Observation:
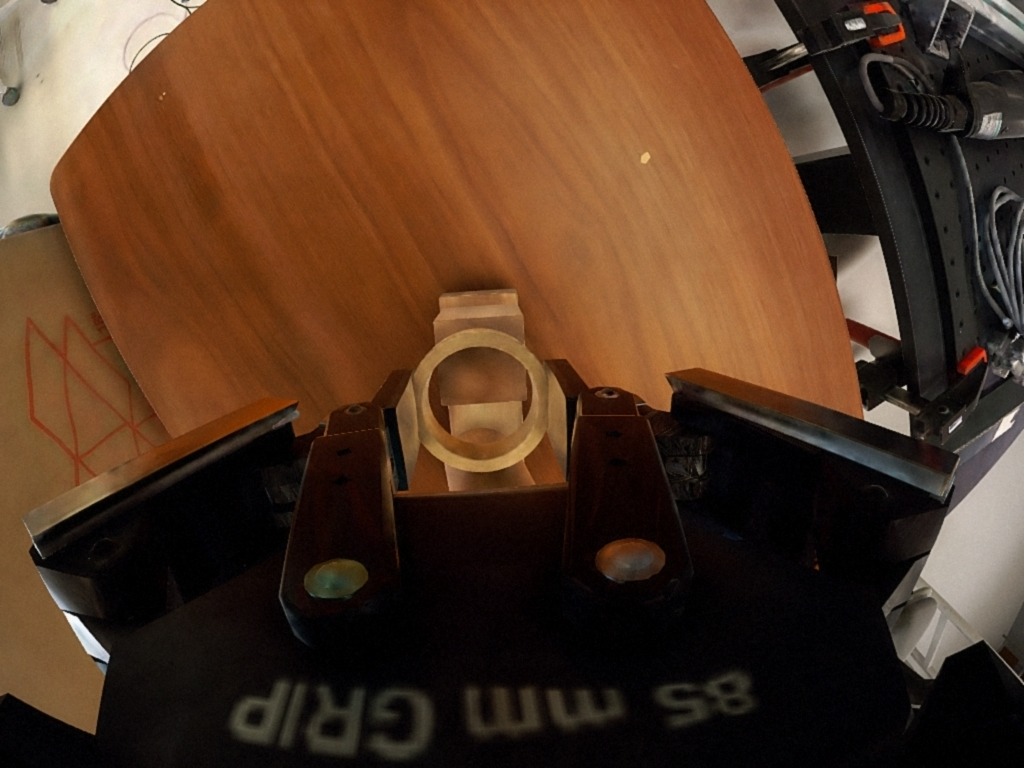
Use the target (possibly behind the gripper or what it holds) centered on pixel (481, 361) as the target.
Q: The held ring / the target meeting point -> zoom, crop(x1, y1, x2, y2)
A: crop(370, 310, 590, 530)
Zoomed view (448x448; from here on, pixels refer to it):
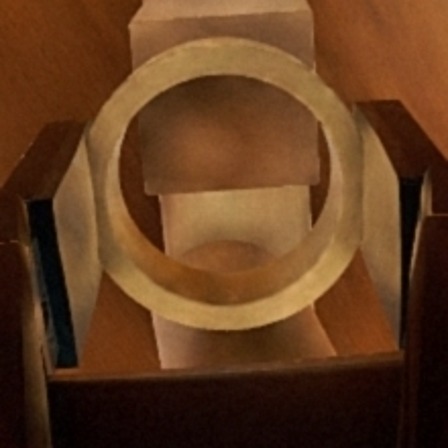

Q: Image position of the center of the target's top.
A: (226, 105)

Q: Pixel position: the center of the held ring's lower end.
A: (224, 170)

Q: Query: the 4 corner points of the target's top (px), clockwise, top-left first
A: (126, 21), (312, 8), (321, 185), (144, 197)

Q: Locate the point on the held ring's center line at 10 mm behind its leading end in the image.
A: (224, 184)

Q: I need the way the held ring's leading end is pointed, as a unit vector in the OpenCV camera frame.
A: [-0.07, -0.18, 0.98]

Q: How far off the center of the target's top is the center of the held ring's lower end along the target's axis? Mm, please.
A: Unclear from nearly end-on: about 0 to 9 mm. A look from the side would help.

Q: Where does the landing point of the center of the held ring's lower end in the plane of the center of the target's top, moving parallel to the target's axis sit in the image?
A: (225, 159)

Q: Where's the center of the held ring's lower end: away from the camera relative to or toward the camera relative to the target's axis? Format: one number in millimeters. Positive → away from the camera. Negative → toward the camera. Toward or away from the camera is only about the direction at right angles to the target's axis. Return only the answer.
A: 8.8

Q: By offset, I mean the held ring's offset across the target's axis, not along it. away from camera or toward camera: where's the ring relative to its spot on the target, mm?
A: away from camera, 8.8 mm

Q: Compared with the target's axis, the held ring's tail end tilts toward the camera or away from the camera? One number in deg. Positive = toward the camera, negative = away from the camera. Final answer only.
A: 7

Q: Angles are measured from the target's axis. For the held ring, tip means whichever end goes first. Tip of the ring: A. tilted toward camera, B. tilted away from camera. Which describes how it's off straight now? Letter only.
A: B
